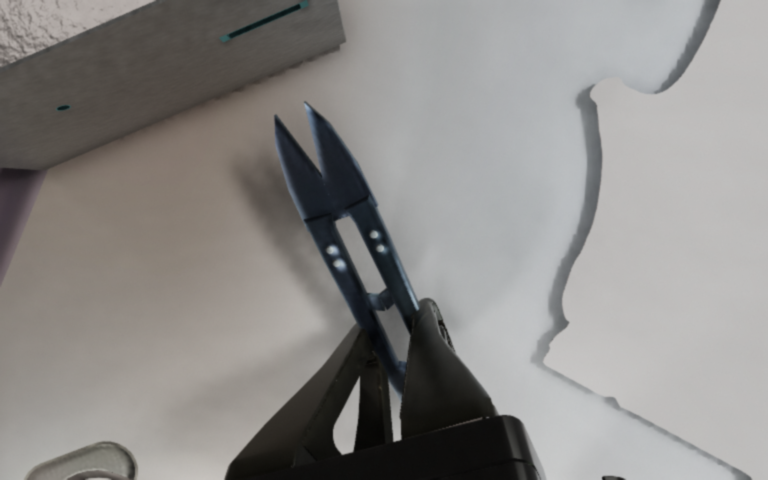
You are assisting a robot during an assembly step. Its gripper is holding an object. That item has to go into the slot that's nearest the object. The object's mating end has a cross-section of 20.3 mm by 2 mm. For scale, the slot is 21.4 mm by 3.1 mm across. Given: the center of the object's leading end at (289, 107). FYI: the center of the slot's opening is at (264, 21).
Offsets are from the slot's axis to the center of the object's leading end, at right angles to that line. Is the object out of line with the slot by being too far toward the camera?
No
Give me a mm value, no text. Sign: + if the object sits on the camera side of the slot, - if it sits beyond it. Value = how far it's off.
-5.2
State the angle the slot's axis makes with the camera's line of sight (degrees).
67.8°
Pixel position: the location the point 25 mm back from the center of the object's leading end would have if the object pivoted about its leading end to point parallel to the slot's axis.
(323, 188)
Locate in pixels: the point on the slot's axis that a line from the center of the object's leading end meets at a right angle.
(297, 100)
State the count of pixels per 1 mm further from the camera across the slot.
1.6
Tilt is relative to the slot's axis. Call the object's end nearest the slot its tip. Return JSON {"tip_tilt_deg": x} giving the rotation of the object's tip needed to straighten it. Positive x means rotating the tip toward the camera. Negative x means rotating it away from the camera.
{"tip_tilt_deg": -14.1}
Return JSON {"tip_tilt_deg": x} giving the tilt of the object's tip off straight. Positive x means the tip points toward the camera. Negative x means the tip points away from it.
{"tip_tilt_deg": 14.1}
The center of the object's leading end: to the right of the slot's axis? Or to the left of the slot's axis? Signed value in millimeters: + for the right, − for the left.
-2.9
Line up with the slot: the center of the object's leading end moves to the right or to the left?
Right
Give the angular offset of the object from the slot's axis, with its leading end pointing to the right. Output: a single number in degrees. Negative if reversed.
-2.7
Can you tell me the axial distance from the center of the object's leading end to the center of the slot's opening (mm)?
22.6 mm
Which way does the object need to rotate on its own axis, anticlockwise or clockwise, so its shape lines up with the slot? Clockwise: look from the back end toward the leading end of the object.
Clockwise
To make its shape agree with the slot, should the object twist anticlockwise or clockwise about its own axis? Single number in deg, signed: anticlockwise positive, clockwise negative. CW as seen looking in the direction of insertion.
-13.3
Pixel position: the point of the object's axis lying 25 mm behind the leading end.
(327, 185)
